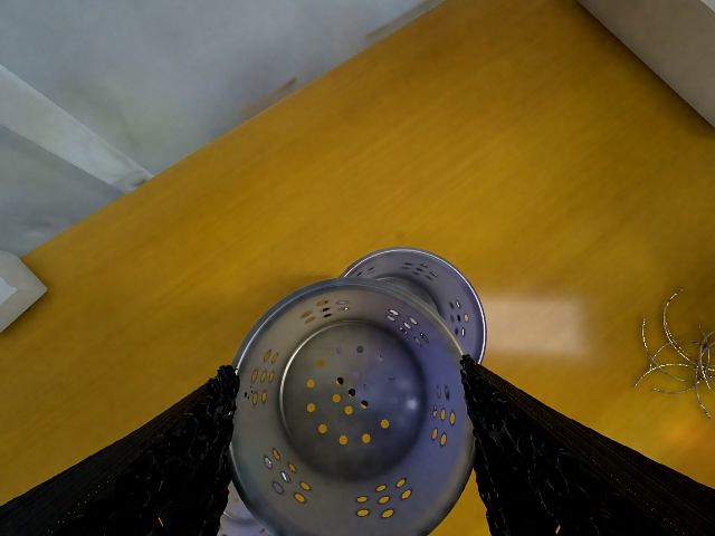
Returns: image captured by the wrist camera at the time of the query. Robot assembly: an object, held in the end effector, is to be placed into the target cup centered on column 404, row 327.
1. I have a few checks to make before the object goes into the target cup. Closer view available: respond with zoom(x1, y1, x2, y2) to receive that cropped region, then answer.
zoom(120, 106, 550, 536)
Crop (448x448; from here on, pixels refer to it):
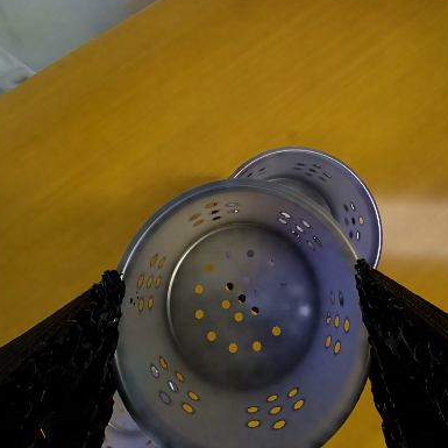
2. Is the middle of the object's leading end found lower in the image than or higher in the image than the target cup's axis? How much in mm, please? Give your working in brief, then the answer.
Leading end at x=242, y=298, target cup at x=297, y=230
Gap along the axis ≈ 7.6 mm
Pushed straight in, it lands at x=242, y=293
Its miss has a component of 63.2 px toward the bottom of the picture
Scale that way ≈ 2.48 px/mm
Offset = 63.2 / 2.48 = 25.5 mm
Answer: lower, 25.5 mm
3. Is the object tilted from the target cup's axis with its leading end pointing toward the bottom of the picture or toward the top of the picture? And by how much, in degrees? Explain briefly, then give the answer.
Leading end at x=242, y=298
30 mm back along its center line: x=241, y=303
If it were straight, that would be at x=242, y=323
The difference has a component of 19.6 px toward the top of the picture
At about 3.66 px/mm, that's 19.6 / 3.66 = 5.4 mm
Its tail end leans asin(5.4 / 30) = 10° that way, so its leading end points toward the bottom of the picture
Answer: down, 10 degrees
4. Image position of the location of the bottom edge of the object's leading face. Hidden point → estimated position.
x=241, y=389
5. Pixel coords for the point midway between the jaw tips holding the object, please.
x=241, y=281
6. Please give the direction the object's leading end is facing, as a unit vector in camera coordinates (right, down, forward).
[-0.01, 0.34, 0.94]
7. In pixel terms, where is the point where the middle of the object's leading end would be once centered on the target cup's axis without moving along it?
x=300, y=231
